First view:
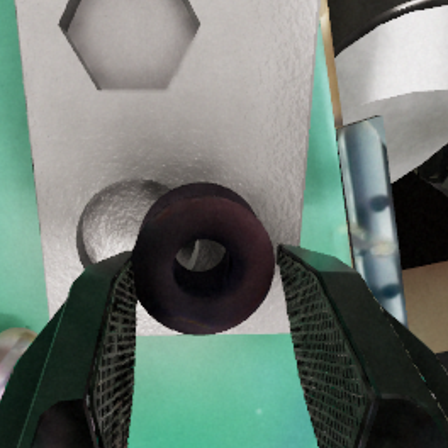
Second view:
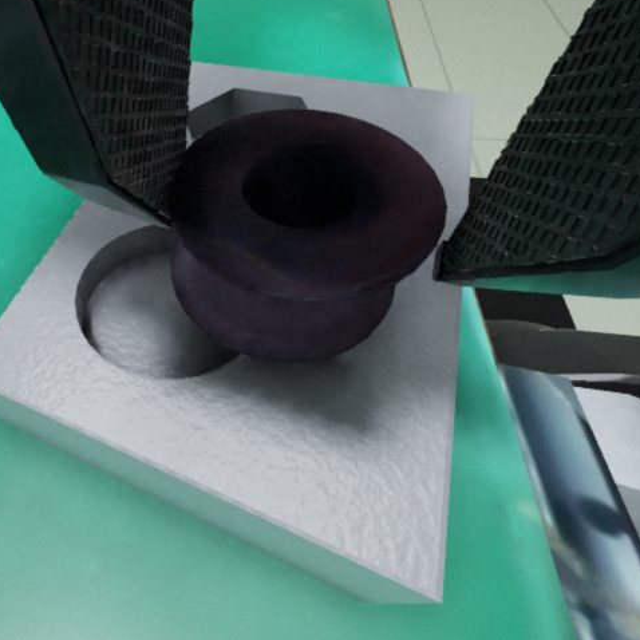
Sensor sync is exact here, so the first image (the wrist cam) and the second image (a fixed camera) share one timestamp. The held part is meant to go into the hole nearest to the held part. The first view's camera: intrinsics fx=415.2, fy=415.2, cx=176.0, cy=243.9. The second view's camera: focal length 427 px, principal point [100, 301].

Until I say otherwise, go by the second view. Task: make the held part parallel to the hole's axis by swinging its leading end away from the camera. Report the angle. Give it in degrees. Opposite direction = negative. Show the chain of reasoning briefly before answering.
Leading end at [275, 266]
10 mm back along its center line: [290, 222]
If it were straight, that would be at [290, 221]
The difference has a component of 1.2 px towards the camera
At about 5.05 px/mm, that's 1.2 / 5.05 = 0.2 mm
Its rear end leans asin(0.2 / 10) = 1° that way, so its leading end points away from the camera
Answer: -1
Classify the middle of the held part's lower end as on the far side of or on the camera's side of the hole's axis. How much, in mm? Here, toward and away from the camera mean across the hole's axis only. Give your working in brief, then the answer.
The second view: leading end at [275, 266], hole at [167, 291]
The first view: leading end at [199, 246], hole at [137, 242]
Let g be the gap along the axis, d the offset away from the second view's camera, and s the offset to the right in the second view
s ≈ 17.4 mm
In the second view it looks 4.2 mm out along the axis: 0.59 g + 0.8 d - 0.14 s = 4.2
In the first view it looks -2.7 mm out along the axis: 0.3 g - 0.86 d - 0.41 s = -2.7
Solving: g = 12.4 mm, d = -0.8 mm
Answer: camera's side, 0.8 mm
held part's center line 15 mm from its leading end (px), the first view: [204, 267]
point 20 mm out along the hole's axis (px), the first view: [132, 266]
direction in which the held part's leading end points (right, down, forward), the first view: [-0.02, -0.32, 0.95]
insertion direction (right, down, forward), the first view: [-0.02, -0.30, 0.95]
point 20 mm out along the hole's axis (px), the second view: [168, 216]
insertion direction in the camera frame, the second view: [0.12, 0.57, 0.81]
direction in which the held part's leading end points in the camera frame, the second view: [0.13, 0.55, 0.82]
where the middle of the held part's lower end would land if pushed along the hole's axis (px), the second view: [261, 309]
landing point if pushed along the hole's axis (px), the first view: [196, 233]
